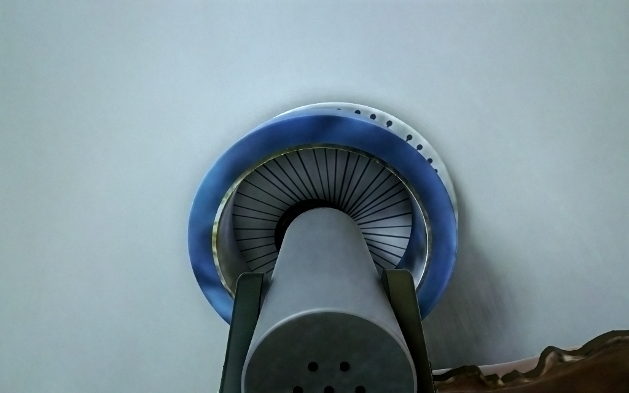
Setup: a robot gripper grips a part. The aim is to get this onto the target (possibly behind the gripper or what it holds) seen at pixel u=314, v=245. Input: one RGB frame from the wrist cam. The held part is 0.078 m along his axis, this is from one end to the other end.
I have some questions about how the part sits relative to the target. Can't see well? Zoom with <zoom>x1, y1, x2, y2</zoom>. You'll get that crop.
<zoom>180, 113, 460, 393</zoom>
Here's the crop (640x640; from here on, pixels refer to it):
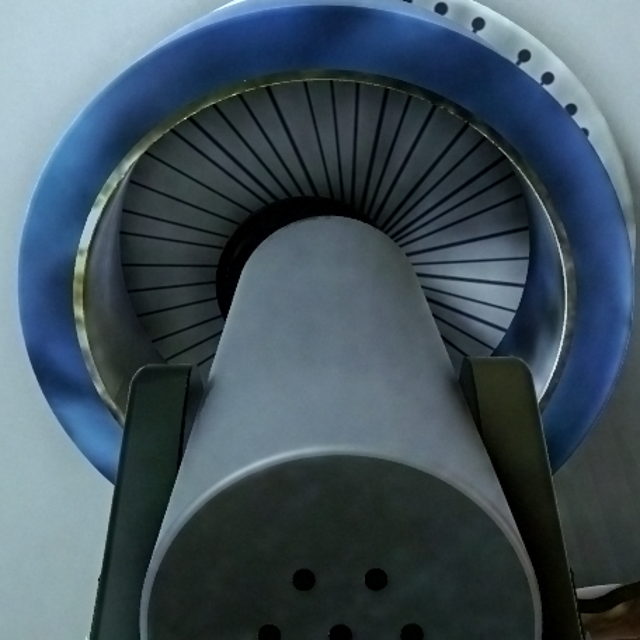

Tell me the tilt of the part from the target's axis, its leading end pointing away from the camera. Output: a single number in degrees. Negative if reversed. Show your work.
If it were straight, the part would be seen about 26° from end-on
It's seen about 19° from end-on
Its rear end leans 26 - 19 = 7° toward the camera, so its leading end points away from the camera
Answer: 7

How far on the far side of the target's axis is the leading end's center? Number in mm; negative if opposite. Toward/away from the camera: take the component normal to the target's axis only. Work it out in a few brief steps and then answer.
Leading end at (328, 306), target at (307, 303)
Gap along the axis ≈ 3.2 mm
Pushed straight on, it lands at (328, 298)
Its miss has a component of 5.6 px toward the camera
Scale that way ≈ 5.26 px/mm
Offset = 5.6 / 5.26 = 1.1 mm
Answer: -1.1
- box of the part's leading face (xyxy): [235, 216, 421, 393]
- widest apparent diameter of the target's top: 172 px
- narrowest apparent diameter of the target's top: 153 px
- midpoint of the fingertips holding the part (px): (334, 394)
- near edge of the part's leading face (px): (330, 215)
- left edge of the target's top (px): (221, 301)
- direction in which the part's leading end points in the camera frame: [0.01, -0.19, 0.98]
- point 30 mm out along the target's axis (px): (303, 399)
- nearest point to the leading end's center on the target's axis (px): (307, 311)
